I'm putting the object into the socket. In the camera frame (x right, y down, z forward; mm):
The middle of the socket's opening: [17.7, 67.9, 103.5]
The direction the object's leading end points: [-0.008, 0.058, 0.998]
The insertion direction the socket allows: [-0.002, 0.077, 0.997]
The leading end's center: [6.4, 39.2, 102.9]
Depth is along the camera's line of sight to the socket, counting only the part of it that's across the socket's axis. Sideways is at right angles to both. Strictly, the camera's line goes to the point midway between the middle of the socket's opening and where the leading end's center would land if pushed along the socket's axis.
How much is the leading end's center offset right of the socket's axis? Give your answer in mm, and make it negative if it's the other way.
-3.4
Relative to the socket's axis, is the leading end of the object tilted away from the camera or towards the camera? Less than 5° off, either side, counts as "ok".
ok
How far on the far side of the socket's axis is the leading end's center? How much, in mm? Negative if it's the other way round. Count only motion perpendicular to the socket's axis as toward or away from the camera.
-30.5
